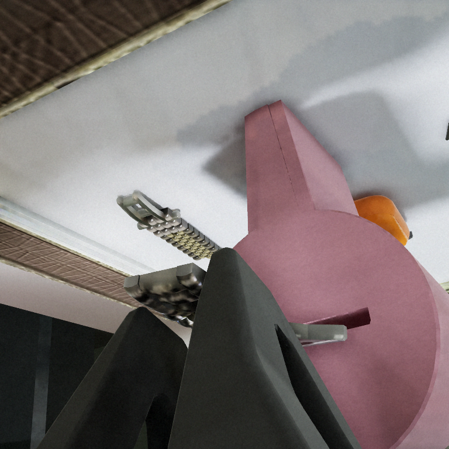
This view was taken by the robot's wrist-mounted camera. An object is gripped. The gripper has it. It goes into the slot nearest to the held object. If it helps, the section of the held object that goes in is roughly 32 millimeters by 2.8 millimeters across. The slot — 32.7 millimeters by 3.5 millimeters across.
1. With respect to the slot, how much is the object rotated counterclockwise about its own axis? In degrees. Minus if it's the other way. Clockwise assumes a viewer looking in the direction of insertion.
-6
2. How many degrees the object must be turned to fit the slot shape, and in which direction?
6° counterclockwise
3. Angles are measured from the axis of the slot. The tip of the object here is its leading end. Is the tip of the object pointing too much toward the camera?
Yes
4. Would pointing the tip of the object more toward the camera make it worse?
Yes
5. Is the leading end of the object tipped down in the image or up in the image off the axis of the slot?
down
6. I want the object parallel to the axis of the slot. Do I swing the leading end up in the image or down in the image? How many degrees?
up, 4°
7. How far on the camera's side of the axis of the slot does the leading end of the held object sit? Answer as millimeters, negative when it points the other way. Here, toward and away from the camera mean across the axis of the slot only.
-0.3
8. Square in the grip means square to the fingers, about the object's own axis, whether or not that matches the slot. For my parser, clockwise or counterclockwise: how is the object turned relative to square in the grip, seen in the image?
clockwise
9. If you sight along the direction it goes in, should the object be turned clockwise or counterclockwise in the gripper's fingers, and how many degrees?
Counterclockwise, 19 degrees
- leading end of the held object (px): (276, 345)
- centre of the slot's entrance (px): (297, 333)
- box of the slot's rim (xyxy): [234, 307, 370, 354]
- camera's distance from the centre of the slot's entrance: 11.4 cm
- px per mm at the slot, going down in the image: 4.6
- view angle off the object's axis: 37°
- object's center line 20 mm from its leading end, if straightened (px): (222, 328)
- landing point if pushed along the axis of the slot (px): (291, 349)
